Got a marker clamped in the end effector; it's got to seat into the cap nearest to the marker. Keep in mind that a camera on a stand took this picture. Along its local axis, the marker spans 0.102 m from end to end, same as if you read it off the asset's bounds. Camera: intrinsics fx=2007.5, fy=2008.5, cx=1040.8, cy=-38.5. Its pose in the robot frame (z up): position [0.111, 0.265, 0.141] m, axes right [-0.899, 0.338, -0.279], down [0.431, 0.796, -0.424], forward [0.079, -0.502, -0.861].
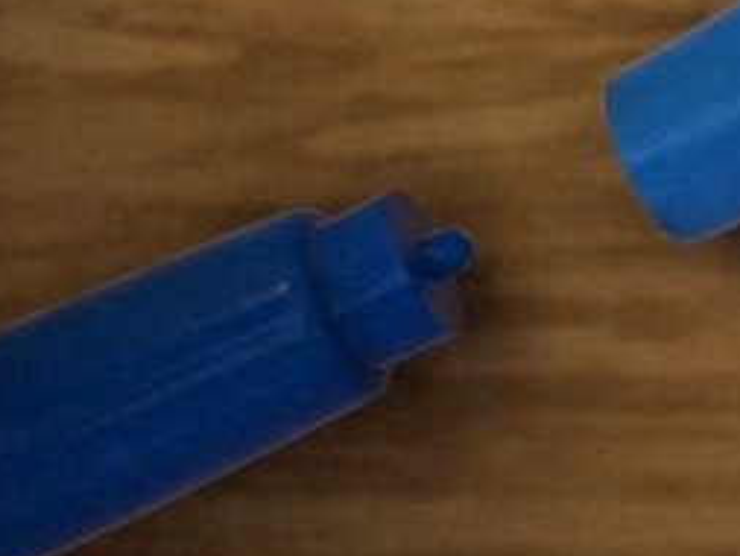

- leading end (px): [471, 241]
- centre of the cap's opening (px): [649, 160]
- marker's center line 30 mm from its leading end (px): [110, 404]
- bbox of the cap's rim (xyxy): [606, 84, 690, 236]
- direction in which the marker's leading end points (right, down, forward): [0.91, -0.41, 0.07]
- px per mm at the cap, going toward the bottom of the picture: 12.9
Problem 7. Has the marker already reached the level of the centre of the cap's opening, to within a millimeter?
no
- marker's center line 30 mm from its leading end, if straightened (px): [139, 399]
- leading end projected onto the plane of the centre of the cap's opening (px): [647, 157]
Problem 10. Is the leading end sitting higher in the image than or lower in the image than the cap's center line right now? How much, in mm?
0 mm
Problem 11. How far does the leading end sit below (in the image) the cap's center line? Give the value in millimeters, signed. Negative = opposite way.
0
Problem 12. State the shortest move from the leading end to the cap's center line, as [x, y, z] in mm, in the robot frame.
[0.0, 0.2, -0.2]
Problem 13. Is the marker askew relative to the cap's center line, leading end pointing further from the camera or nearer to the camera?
further
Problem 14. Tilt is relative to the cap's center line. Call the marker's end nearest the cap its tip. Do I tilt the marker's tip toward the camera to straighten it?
Yes.
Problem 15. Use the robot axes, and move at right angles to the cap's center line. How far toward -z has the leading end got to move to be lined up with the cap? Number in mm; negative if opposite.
0
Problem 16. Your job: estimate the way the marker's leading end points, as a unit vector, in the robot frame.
[-0.99, -0.05, -0.14]
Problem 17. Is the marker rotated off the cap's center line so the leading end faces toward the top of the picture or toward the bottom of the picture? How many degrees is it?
down, 1.2°
